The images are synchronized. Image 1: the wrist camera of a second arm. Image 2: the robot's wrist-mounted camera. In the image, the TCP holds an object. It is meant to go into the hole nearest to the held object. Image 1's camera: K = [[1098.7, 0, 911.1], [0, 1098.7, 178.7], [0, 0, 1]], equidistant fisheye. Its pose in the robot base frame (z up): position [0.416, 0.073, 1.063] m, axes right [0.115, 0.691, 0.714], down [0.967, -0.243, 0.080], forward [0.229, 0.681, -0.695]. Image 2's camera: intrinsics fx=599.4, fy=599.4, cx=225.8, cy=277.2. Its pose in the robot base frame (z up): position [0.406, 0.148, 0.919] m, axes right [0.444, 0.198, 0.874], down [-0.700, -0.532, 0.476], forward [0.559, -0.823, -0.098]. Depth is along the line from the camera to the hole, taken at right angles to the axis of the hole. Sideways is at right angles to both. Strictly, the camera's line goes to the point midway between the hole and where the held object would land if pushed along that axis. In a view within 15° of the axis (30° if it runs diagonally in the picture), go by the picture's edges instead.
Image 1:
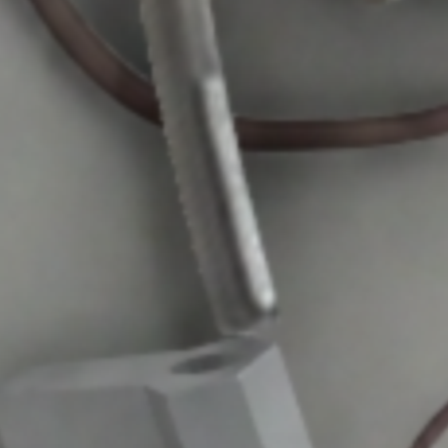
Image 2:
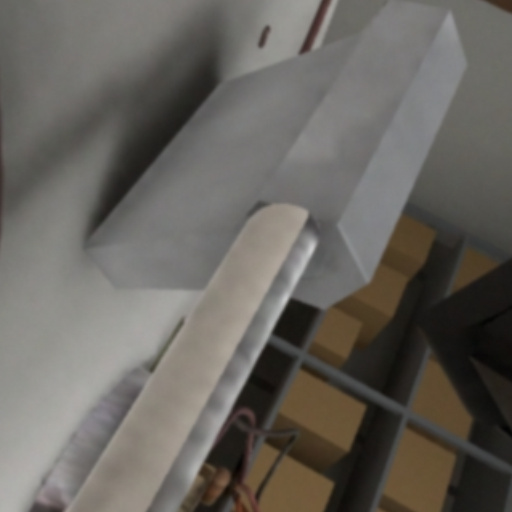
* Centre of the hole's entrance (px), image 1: (206, 363)
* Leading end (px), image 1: (251, 334)
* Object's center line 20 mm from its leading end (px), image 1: (211, 189)
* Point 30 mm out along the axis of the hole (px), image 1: (142, 135)
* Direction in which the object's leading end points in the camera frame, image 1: [0.12, 0.96, 0.25]
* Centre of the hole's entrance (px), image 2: (293, 258)
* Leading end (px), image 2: (286, 217)
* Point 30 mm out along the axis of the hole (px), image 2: (181, 460)
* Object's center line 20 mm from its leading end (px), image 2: (211, 347)
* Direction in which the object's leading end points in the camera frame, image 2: [0.44, -0.72, 0.54]
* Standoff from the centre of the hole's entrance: 0.0007 m
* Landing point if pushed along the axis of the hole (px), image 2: (288, 213)
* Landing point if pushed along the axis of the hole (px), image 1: (252, 339)
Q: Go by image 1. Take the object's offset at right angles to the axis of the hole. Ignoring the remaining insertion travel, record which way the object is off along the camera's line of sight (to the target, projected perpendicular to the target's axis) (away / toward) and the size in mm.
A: Away, 3.8 mm
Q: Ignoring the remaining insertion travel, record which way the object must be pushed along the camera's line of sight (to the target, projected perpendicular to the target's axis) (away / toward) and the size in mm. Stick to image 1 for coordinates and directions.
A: Toward, 3.8 mm
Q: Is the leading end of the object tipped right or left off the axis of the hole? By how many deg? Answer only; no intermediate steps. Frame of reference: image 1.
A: 1° left
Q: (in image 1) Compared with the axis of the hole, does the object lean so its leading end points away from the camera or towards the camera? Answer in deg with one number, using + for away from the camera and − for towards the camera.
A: 1
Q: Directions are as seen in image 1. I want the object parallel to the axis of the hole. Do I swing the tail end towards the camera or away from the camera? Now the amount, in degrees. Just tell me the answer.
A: 1° away
